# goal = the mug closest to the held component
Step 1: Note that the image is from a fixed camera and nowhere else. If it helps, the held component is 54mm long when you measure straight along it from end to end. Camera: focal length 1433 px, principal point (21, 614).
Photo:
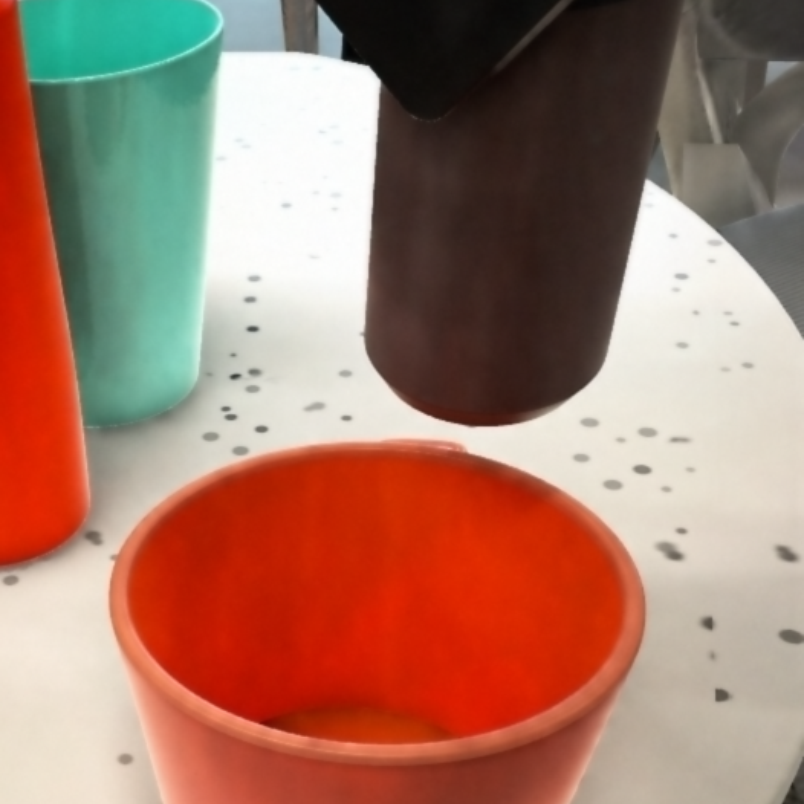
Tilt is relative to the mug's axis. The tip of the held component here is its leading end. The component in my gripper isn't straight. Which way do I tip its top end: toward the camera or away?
Away from the camera.
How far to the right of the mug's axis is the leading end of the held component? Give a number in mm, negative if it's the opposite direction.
10
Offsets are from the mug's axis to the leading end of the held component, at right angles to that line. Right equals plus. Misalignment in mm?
10 mm
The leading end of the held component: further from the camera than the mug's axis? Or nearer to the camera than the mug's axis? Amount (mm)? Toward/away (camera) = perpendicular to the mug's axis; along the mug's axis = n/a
28 mm further
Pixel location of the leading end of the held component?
(480, 364)
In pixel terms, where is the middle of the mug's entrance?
(366, 579)
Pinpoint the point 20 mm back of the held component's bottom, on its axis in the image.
(500, 218)
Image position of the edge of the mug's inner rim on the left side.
(130, 559)
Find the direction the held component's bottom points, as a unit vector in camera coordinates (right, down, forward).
[0.12, 0.67, 0.74]
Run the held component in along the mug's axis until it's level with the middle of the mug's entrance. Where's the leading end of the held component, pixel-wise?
(470, 448)
